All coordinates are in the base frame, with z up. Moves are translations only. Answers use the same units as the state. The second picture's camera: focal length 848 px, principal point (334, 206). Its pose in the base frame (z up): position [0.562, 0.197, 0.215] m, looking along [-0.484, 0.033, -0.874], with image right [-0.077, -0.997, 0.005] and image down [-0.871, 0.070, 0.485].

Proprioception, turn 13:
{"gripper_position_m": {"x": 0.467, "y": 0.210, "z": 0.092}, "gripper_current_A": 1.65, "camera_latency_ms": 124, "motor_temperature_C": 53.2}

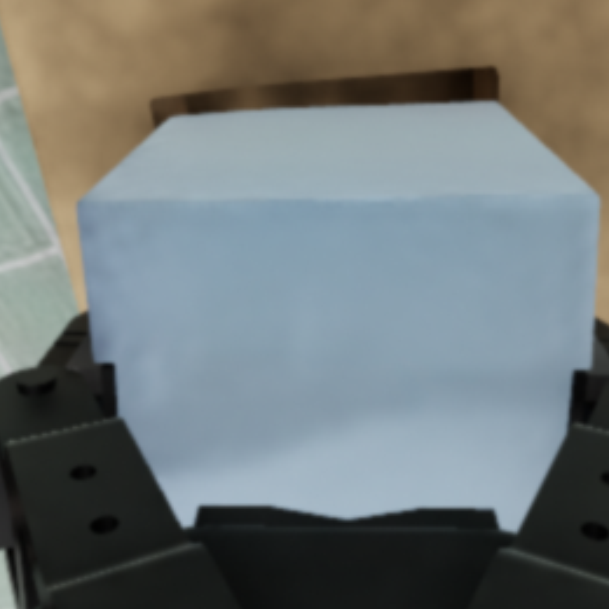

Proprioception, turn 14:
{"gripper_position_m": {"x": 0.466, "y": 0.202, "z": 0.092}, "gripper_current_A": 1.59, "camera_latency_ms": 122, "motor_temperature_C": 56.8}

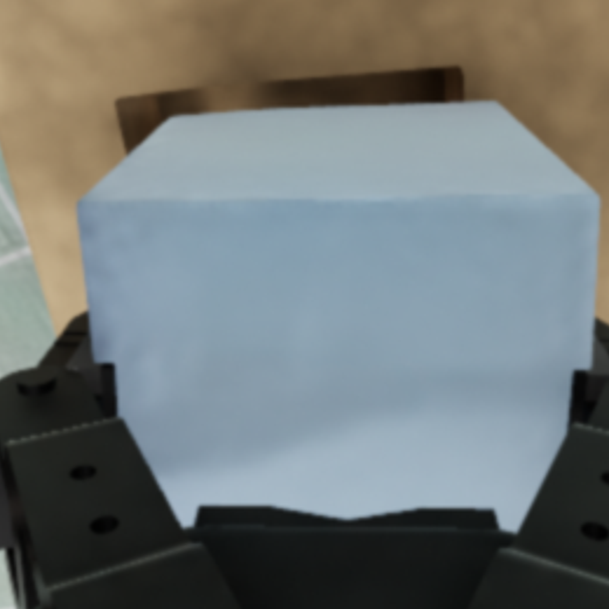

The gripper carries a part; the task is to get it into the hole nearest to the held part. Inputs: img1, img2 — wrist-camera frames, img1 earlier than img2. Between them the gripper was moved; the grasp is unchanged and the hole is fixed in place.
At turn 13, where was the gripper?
{"x": 0.467, "y": 0.210, "z": 0.092}
